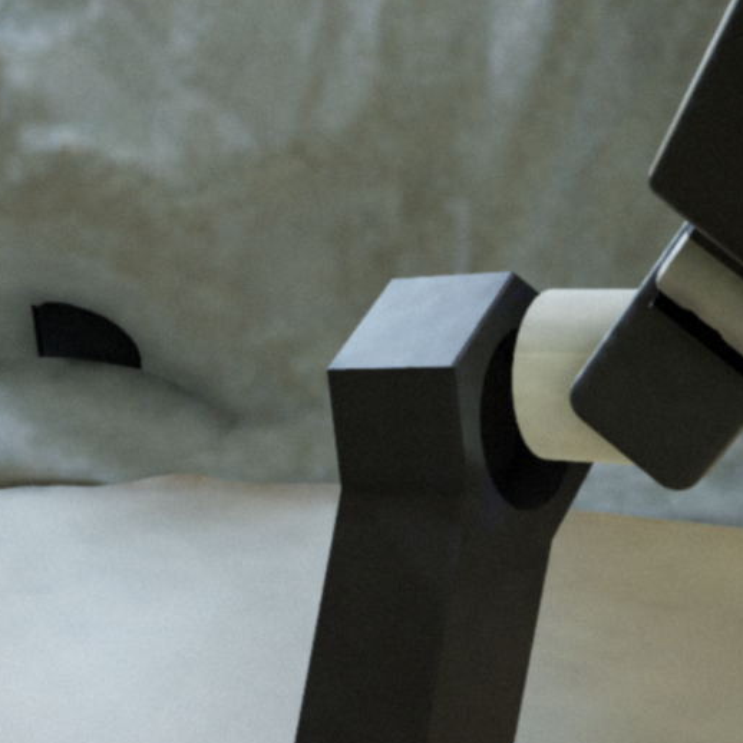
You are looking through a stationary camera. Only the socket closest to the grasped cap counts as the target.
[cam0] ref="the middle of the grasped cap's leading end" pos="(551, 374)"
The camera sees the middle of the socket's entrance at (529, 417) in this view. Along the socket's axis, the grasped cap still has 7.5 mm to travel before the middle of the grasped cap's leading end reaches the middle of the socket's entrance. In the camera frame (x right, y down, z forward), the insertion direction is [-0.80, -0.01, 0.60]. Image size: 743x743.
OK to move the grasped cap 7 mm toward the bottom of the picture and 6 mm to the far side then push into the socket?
No. Tilt the grasped cap's rear end 3° toward the top of the picture and 4° to the near side, pivoting on its leading end. Then make that move, and push it straight in.
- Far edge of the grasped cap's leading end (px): (587, 374)
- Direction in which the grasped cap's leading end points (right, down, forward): [-0.84, -0.06, 0.54]
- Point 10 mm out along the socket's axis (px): (585, 417)
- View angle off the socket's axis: 60°
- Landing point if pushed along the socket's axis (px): (509, 375)
